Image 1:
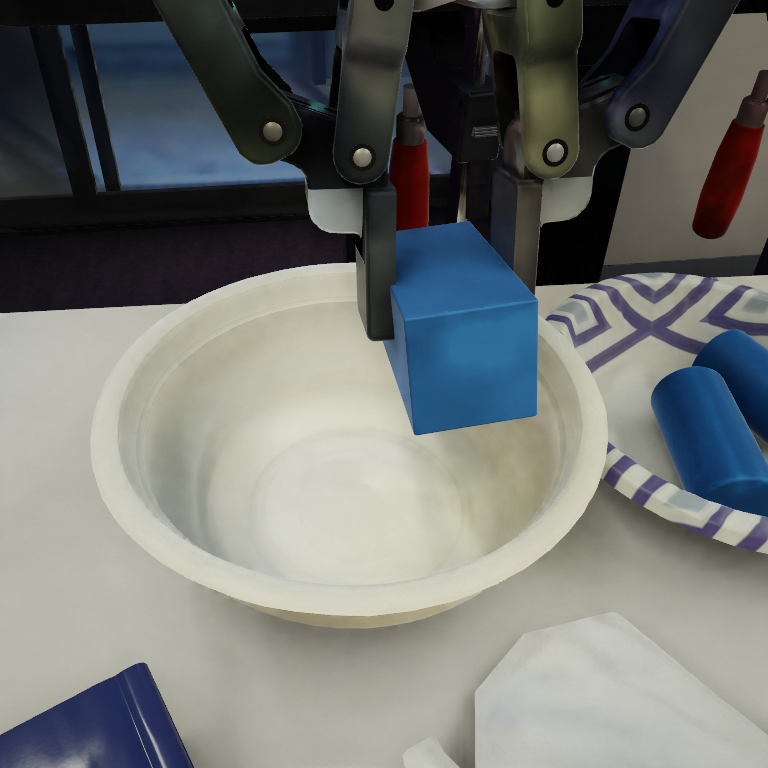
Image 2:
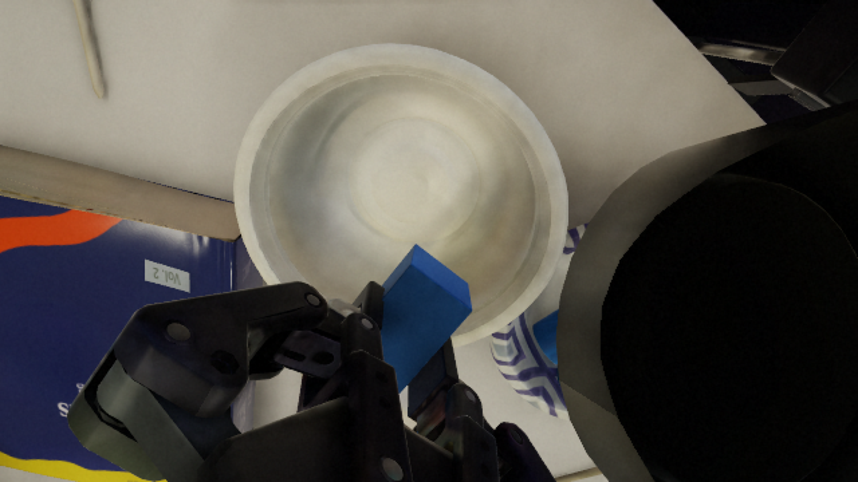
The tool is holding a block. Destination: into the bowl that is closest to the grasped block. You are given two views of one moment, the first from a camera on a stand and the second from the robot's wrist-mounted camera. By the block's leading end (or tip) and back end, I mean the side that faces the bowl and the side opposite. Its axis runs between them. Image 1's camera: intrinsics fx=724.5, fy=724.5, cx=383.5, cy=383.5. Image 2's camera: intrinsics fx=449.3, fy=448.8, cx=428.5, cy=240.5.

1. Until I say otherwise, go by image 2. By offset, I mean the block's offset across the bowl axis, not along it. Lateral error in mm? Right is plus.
13.0 mm
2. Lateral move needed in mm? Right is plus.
-13.0 mm
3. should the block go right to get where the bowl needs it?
no
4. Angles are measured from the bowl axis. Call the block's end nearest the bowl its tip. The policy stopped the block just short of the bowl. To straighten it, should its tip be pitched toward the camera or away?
Its tip should be pitched toward the camera.
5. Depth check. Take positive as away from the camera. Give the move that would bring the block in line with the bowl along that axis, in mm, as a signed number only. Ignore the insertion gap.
-29.7
